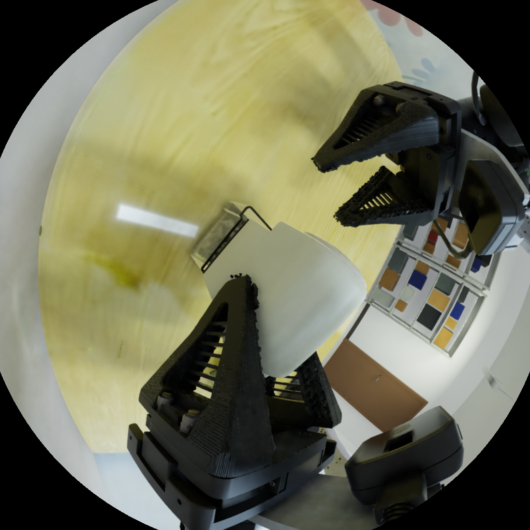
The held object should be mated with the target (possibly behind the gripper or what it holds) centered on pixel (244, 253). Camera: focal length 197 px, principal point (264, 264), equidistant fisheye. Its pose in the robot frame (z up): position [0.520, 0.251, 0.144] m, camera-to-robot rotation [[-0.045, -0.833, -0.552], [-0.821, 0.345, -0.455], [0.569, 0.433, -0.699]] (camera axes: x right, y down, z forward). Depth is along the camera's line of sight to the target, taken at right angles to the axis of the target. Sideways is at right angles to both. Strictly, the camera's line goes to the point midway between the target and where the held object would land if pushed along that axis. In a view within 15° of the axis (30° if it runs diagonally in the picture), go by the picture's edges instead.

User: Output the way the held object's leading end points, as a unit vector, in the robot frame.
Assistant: [-0.03, -0.14, -0.99]
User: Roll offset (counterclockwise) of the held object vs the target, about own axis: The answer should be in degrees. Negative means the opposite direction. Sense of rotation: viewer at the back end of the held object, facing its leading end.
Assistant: 1
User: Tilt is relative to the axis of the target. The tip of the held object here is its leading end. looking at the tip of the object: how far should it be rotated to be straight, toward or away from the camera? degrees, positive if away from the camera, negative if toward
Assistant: -6°
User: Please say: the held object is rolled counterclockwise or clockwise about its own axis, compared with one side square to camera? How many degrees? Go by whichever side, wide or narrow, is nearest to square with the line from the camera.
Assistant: counterclockwise, 10°
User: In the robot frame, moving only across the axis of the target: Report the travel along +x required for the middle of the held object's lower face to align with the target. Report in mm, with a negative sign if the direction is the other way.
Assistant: 4.4
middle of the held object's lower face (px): (248, 264)
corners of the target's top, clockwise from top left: (249, 203), (282, 240), (240, 294), (196, 268)
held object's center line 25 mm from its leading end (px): (264, 282)
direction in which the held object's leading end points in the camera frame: [-0.45, -0.45, 0.77]
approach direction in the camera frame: [-0.57, -0.43, 0.70]
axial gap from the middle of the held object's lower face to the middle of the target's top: 8.8 mm
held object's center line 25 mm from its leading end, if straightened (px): (268, 281)
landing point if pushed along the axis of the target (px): (242, 259)
